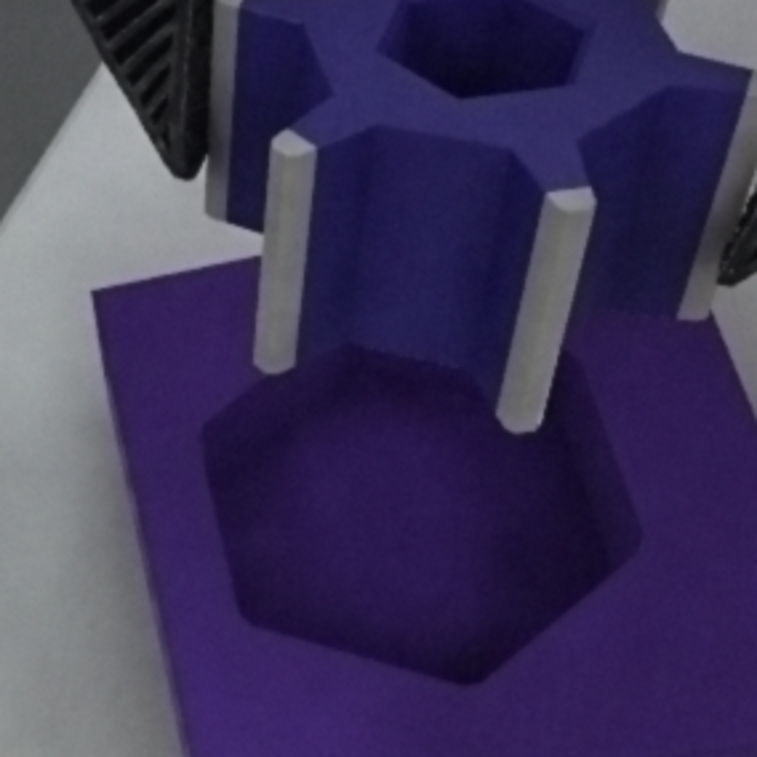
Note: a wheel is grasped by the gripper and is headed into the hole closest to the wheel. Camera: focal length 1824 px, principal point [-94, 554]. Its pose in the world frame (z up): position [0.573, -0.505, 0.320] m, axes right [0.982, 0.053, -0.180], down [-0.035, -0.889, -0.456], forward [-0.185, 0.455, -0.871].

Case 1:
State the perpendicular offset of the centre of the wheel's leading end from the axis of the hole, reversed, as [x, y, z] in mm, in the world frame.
[-1.7, -5.3, 0.0]

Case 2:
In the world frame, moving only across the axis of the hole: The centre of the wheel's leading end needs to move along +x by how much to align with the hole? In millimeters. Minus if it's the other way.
-2

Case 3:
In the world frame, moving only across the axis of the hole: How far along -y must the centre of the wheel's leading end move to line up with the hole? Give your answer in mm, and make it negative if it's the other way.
5

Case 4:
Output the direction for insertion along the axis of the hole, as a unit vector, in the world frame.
[0.00, 0.00, -1.00]

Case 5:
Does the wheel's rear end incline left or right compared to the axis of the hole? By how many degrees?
right, 2°

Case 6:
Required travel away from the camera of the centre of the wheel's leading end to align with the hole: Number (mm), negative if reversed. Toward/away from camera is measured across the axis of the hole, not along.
-6

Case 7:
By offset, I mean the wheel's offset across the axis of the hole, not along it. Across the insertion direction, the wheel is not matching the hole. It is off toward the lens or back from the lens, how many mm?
Back from the lens, 6 mm.

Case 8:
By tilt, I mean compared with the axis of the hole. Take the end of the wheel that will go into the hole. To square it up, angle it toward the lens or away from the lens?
Away from the lens

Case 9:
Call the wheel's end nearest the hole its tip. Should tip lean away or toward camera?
away

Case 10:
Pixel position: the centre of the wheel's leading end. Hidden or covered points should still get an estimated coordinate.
[446, 258]

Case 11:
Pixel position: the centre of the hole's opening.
[412, 485]

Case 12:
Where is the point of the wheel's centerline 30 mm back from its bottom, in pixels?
[478, 80]

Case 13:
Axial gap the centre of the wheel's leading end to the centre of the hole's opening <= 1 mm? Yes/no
no

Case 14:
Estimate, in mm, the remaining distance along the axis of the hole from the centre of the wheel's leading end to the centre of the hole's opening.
57 mm

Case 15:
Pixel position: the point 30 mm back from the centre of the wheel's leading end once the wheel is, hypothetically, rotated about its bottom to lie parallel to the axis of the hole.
[464, 119]

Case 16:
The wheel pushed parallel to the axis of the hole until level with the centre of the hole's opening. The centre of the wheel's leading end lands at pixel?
[420, 457]
